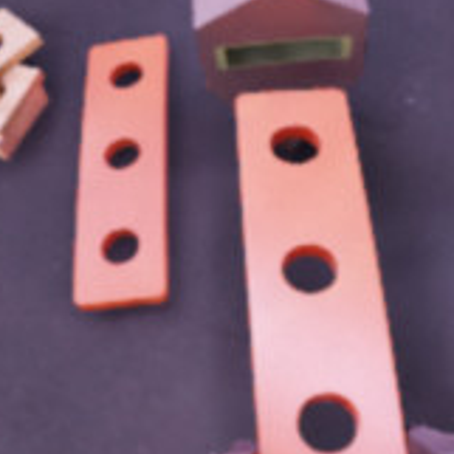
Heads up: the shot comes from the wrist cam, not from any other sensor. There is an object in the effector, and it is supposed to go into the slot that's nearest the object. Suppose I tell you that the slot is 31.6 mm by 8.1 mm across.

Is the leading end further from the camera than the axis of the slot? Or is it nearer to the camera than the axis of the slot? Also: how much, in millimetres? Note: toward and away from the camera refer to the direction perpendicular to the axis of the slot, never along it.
Further, 4.1 mm
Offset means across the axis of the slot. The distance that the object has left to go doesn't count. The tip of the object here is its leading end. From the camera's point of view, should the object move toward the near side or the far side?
Toward the near side.
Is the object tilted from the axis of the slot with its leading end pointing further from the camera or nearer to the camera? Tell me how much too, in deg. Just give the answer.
Further, 4 deg
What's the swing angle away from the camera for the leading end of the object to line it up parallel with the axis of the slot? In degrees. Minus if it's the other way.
-4
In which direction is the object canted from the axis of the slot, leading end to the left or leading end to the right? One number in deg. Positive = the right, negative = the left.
0
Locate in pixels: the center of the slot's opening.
(284, 51)
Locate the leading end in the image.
(289, 97)
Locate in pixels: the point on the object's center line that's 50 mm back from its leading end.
(309, 256)
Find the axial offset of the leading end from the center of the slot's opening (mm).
13.3 mm
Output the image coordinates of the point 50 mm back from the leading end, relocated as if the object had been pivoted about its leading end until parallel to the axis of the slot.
(310, 262)
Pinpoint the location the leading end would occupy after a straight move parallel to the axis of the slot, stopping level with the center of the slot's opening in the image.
(284, 61)
